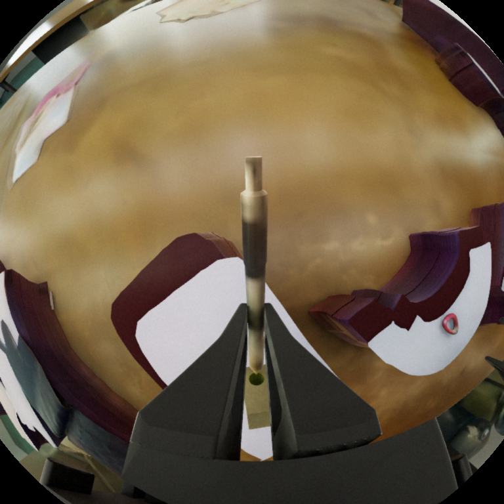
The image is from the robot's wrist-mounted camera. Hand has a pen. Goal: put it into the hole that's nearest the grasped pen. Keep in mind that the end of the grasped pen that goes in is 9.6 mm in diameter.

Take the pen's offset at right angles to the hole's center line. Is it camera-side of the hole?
No.
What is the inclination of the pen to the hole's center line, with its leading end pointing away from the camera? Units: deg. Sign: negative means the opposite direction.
1
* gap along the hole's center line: 1 mm
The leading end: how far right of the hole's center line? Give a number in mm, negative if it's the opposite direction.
0
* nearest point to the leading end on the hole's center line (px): [256, 378]
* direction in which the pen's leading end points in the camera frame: [0.02, 0.87, 0.49]
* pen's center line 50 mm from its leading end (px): [255, 331]
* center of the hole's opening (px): [256, 378]
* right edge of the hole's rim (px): [264, 378]
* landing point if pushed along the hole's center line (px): [256, 374]
